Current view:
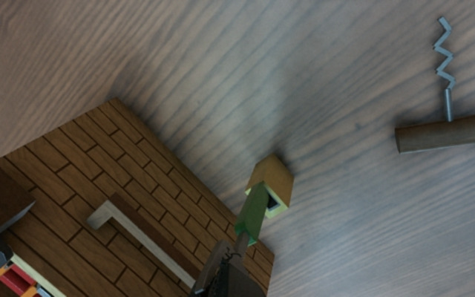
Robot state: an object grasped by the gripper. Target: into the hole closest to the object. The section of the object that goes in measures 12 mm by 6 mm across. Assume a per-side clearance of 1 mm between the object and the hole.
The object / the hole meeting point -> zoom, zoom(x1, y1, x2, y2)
zoom(200, 120, 320, 240)
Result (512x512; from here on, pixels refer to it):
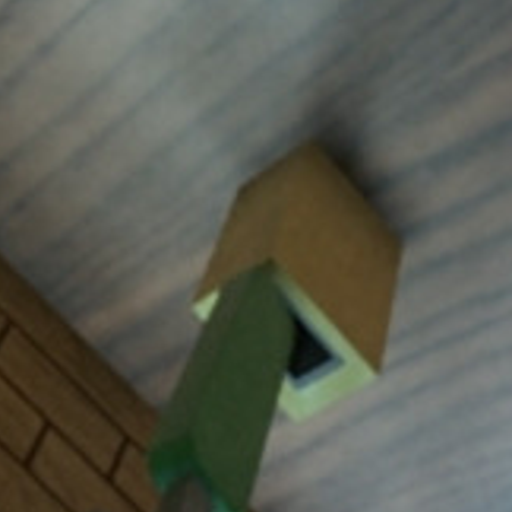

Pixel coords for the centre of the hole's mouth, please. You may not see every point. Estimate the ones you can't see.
[286, 337]

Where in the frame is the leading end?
[262, 301]

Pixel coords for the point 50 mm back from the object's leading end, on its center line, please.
[208, 448]

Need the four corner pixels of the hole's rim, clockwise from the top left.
[238, 317], [277, 293], [334, 358], [295, 381]

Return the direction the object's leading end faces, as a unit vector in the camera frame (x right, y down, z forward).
[0.19, -0.21, 0.96]

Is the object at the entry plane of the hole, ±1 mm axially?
no

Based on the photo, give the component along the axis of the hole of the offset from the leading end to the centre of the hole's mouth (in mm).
5.5 mm

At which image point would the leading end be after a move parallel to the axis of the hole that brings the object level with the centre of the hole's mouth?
[268, 282]

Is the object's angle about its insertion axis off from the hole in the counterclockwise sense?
No.

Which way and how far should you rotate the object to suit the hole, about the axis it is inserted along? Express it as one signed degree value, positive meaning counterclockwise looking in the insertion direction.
+8°

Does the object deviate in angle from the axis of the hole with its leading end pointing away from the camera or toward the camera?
away

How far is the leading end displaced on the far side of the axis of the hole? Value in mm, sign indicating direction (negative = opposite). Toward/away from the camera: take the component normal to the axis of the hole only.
-8.8

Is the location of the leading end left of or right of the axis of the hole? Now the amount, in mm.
left, 5.1 mm
